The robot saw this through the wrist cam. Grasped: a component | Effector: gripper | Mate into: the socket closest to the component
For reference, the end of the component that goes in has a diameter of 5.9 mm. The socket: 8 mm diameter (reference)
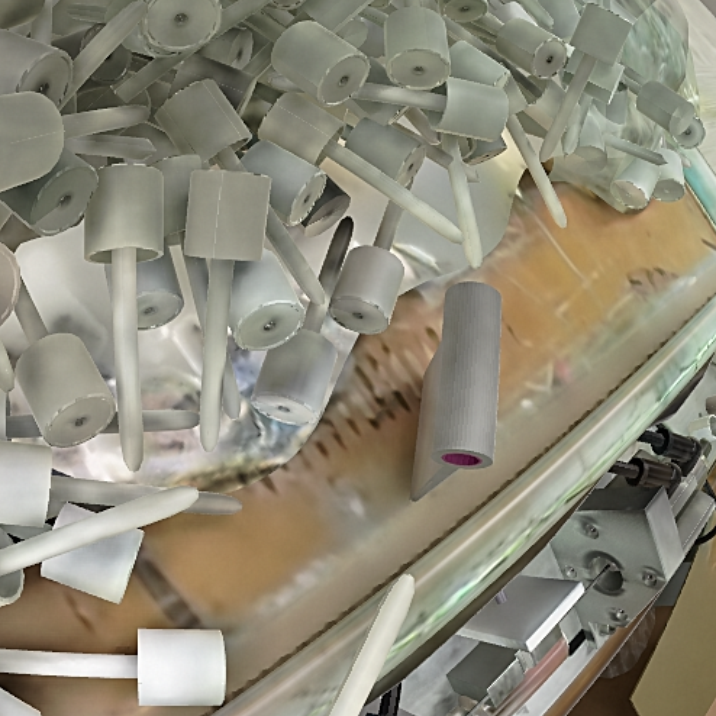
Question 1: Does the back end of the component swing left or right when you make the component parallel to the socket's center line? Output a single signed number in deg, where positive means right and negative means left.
17
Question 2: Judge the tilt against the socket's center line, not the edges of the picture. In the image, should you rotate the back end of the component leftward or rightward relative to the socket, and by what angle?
Rightward, 17°
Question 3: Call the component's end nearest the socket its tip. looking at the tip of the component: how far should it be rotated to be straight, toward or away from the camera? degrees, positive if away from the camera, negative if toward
+5°
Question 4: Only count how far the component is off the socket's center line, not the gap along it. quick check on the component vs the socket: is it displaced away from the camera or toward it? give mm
toward the camera, 10 mm
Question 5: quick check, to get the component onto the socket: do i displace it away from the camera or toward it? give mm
away from the camera, 10 mm
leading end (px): [409, 573]
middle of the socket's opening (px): [461, 459]
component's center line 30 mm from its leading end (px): [345, 707]
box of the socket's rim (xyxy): [444, 454, 479, 465]
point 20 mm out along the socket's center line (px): [452, 547]
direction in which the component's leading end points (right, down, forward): [0.42, -0.91, 0.08]
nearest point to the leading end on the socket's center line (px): [447, 583]
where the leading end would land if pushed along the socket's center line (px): [426, 440]
